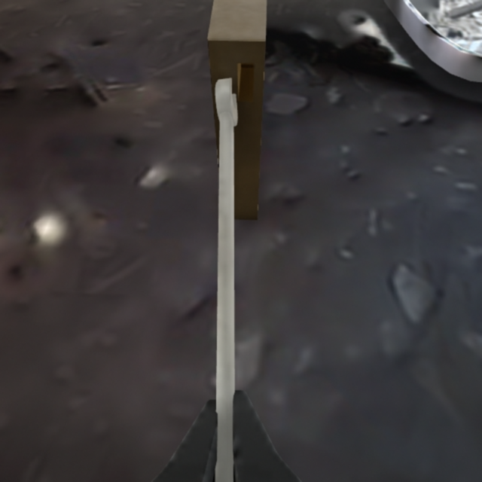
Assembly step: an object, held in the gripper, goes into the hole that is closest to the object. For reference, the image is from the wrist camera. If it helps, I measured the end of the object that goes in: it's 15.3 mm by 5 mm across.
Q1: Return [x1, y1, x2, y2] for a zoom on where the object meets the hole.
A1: [90, 20, 330, 260]
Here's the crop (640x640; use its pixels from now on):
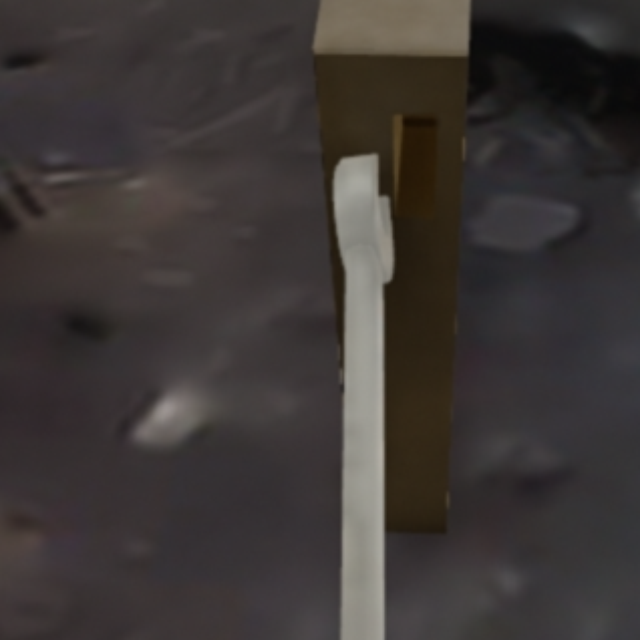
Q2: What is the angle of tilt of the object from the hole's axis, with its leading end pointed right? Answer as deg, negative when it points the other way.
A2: -4
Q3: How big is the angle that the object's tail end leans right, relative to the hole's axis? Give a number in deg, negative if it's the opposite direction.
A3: 4
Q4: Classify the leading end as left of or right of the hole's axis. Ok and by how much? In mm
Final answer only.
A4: Left, 7 mm
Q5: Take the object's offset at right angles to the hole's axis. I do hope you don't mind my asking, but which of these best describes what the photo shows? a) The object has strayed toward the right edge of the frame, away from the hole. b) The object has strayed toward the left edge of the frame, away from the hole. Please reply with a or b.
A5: b
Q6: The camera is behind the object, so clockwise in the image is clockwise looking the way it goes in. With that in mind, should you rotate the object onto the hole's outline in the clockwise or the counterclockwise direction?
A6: Rotate it in the clockwise direction.
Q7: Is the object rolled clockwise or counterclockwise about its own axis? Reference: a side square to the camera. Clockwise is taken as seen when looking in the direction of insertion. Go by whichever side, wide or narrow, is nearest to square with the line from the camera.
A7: Counterclockwise
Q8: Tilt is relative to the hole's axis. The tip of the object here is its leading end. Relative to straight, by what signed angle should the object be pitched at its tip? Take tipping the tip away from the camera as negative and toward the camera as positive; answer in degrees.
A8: -10°
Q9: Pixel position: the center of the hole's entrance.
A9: [415, 168]
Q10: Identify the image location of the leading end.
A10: [365, 177]
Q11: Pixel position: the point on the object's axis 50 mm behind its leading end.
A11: [363, 518]
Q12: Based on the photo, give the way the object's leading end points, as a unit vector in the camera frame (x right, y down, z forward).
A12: [-0.01, -0.93, 0.37]
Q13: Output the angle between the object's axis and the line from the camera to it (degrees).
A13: 47°
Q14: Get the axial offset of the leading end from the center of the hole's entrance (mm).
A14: 3 mm
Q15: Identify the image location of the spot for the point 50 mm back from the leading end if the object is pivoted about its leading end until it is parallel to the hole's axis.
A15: [333, 474]
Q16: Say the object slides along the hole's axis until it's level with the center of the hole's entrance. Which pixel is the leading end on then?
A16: [366, 162]
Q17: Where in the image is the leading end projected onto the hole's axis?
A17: [414, 183]
